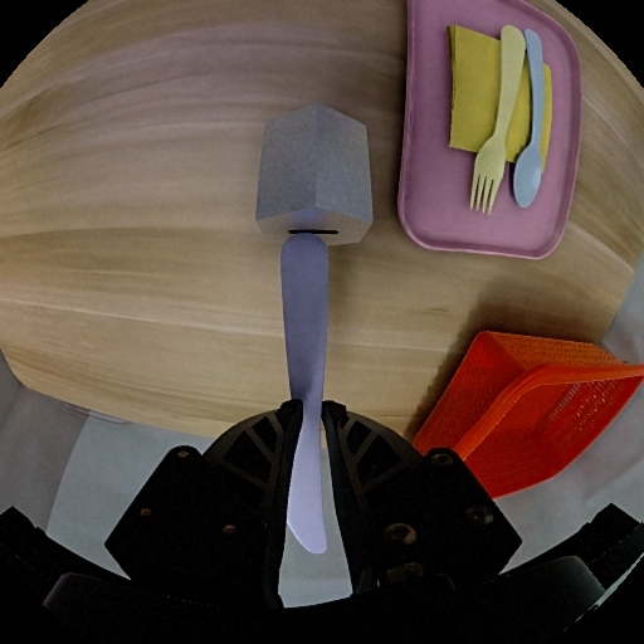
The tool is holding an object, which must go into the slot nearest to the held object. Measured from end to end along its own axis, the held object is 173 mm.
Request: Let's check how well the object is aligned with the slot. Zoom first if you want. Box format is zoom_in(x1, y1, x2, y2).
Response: zoom_in(200, 170, 440, 410)
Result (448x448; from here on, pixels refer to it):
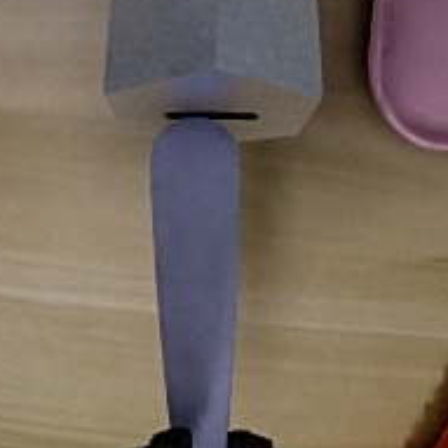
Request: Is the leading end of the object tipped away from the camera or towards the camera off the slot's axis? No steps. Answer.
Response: Towards
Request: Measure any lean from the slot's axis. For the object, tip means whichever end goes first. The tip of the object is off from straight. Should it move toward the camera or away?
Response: away
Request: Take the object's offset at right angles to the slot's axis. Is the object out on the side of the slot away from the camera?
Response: No
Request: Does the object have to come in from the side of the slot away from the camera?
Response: No
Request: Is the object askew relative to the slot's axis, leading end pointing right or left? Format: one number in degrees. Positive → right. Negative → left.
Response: 0
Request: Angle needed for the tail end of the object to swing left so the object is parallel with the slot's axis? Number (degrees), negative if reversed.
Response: 0
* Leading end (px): (196, 117)
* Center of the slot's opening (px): (211, 115)
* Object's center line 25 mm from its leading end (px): (194, 228)
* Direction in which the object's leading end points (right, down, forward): [0.01, -1.00, -0.06]
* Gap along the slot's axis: 0.18 cm
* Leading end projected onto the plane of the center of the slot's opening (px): (196, 110)
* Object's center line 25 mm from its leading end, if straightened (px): (195, 227)
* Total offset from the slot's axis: 0.48 cm
